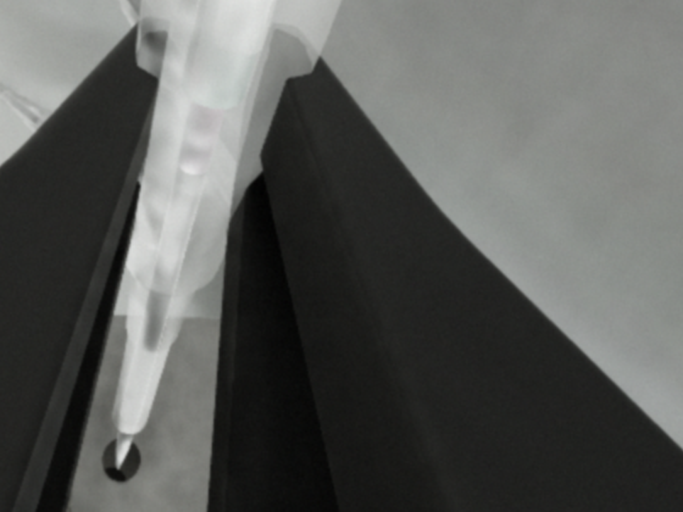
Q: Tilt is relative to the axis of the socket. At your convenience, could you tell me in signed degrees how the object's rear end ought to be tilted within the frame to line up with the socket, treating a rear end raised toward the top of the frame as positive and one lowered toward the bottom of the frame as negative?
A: -13.1°

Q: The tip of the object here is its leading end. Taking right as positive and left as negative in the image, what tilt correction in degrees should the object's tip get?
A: 1.7°
